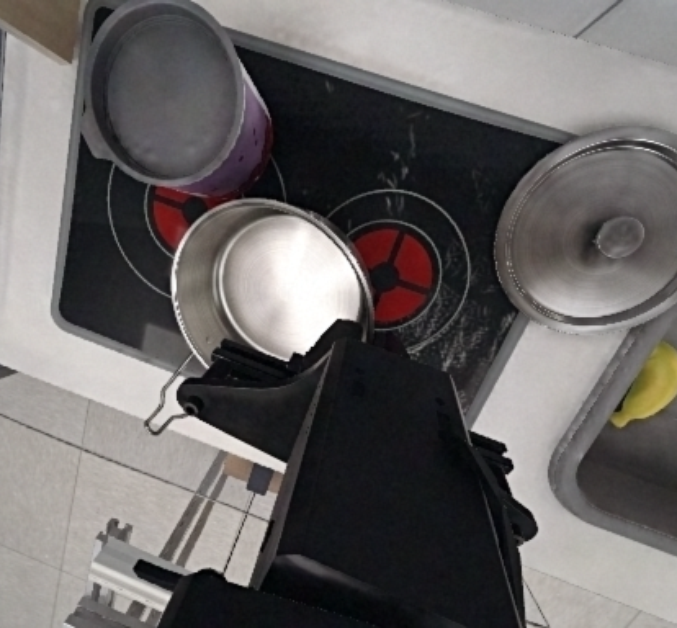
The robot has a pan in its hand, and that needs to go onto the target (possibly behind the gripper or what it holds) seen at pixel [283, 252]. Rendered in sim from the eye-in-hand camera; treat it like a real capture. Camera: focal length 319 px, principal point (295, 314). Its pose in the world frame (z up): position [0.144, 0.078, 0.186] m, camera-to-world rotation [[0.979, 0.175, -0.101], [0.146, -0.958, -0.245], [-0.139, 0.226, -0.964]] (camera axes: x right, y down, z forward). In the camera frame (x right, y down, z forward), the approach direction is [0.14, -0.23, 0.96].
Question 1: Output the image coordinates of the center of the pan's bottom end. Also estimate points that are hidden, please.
(286, 294)
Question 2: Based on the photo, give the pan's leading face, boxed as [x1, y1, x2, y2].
[216, 209, 368, 365]
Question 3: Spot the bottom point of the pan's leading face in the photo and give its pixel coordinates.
(292, 364)
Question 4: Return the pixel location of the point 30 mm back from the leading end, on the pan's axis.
(260, 316)
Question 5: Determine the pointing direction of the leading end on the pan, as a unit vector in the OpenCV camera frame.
[0.36, -0.38, 0.86]
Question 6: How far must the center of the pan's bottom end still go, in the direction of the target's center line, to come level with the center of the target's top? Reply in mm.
Can't tell exactly when looking along the axis: probably 6 to 26 mm. A side view would help.
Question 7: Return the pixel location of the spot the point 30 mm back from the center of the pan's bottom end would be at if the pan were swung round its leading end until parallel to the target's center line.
(275, 306)
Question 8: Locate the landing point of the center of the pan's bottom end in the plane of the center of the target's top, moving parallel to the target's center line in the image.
(292, 288)
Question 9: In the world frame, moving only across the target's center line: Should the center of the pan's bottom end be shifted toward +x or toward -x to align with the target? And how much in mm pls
-x, 8.3 mm
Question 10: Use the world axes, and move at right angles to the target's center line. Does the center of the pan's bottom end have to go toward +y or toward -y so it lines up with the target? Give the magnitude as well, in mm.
+y, 19.5 mm
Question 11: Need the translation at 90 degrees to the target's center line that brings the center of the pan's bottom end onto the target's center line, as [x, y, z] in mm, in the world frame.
[-8.3, 19.5, 0.0]
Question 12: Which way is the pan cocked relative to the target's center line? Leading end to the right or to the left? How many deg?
Right, 13°
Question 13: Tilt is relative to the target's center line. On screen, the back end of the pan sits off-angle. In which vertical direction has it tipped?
Down
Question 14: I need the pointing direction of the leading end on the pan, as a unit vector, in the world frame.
[0.20, 0.20, -0.96]
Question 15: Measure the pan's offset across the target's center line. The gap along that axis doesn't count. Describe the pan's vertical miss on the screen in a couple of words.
Too far down
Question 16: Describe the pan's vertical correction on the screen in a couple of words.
Move it up
